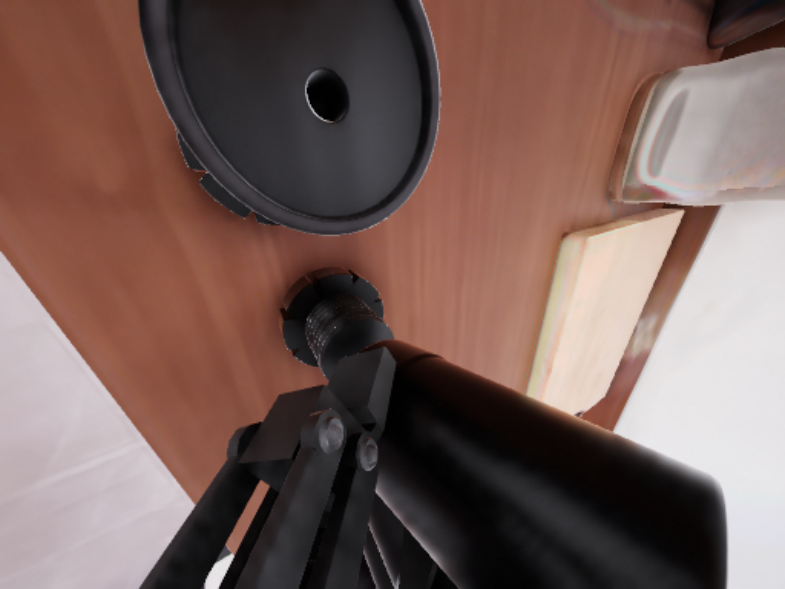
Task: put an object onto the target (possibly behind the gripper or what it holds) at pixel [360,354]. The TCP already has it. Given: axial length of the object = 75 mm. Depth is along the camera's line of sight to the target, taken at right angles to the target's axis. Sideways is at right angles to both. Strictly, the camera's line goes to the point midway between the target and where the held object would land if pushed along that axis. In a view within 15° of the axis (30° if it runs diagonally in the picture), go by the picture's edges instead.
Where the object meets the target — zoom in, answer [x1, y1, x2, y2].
[150, 119, 620, 589]
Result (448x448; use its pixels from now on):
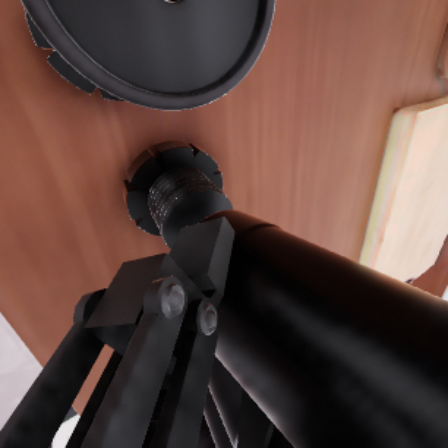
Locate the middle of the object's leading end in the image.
(220, 264)
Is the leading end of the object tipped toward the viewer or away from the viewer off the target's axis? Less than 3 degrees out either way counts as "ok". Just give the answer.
away
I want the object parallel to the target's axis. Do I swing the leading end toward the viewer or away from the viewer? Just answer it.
toward
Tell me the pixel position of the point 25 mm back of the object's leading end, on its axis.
(269, 299)
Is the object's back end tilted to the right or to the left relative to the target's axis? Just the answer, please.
right
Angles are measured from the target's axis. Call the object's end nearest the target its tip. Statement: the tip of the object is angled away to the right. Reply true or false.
false
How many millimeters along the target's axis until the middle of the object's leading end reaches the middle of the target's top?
25 mm
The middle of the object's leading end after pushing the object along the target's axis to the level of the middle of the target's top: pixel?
(196, 228)
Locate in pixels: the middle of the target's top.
(200, 224)
